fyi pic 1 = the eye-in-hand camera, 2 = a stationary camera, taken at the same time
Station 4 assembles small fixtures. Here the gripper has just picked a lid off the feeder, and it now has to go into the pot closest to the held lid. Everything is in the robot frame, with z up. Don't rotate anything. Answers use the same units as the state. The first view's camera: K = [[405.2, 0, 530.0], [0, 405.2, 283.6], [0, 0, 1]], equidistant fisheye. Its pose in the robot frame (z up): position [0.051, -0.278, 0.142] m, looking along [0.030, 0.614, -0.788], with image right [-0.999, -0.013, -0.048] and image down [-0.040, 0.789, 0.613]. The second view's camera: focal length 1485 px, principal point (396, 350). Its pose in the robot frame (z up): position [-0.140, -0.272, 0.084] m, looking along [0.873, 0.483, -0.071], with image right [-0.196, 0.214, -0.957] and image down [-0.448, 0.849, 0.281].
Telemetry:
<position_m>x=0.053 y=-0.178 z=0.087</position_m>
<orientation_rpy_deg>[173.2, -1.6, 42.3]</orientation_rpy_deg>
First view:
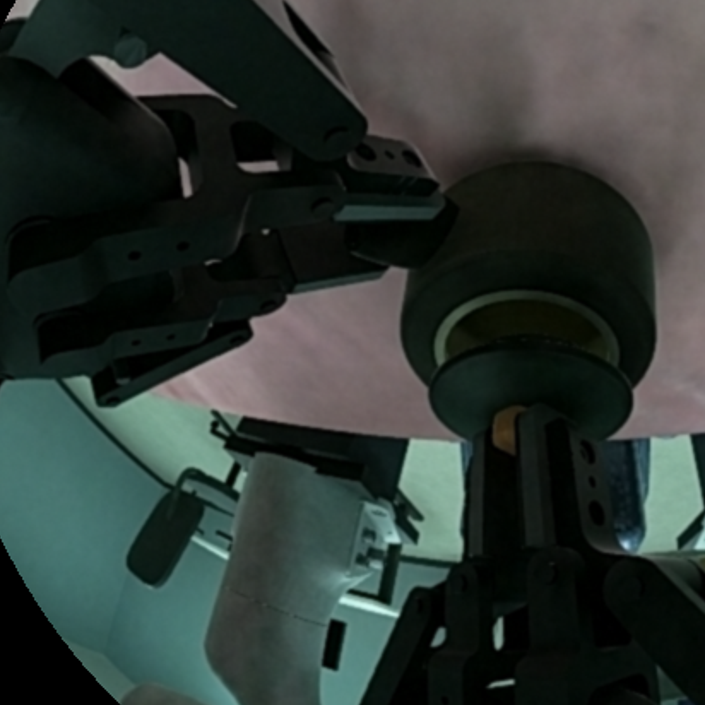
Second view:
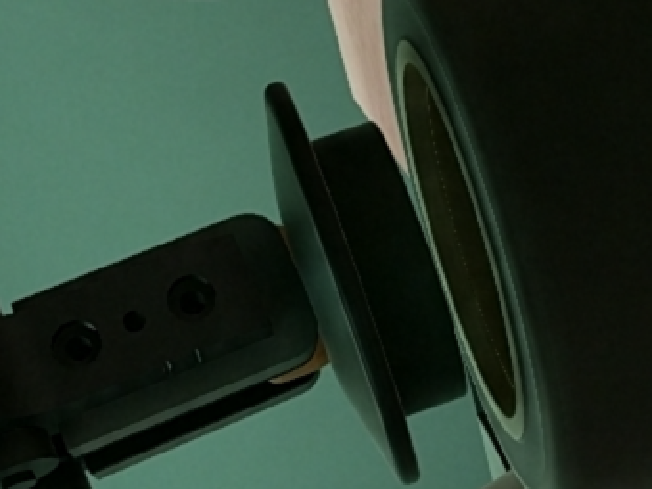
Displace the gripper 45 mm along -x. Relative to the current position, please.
x=-0.045 y=0.000 z=0.000
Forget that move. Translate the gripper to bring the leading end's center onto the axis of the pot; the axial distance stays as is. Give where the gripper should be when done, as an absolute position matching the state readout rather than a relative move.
x=0.055 y=-0.178 z=0.087
